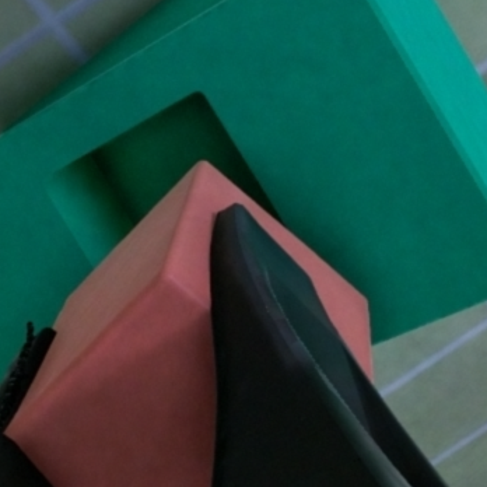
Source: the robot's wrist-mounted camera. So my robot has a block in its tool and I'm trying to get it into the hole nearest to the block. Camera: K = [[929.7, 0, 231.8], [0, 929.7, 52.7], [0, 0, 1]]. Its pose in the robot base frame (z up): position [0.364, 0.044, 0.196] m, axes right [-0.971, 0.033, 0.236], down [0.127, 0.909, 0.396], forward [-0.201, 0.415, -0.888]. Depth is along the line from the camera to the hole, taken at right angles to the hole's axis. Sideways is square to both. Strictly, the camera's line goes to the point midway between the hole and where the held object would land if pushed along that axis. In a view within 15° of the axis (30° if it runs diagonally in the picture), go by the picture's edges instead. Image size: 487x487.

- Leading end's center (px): (214,302)
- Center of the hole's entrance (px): (173,229)
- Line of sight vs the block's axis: 31.3°
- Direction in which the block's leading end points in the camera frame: [0.09, -0.27, 0.96]
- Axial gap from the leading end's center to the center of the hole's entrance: 9.6 mm
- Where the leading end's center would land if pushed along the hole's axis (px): (232,273)

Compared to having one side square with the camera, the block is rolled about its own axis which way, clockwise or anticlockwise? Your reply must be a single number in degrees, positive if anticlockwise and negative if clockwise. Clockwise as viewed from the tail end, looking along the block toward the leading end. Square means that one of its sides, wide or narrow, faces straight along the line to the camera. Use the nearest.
-31.4

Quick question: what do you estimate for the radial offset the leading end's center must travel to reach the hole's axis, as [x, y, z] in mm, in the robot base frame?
[8.5, -6.4, -6.4]

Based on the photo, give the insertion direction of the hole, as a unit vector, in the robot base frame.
[-0.51, 0.17, -0.85]

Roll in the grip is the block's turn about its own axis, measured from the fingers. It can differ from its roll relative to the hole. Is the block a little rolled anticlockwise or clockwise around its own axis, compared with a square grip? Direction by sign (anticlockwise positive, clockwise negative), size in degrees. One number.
+12.0

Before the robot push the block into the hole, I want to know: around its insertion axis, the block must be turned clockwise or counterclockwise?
Clockwise

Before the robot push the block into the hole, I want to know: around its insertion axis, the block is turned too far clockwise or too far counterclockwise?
Too far counterclockwise

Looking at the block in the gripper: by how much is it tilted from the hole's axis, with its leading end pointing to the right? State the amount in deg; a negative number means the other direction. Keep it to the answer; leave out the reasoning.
-10.8
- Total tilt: 12.4°
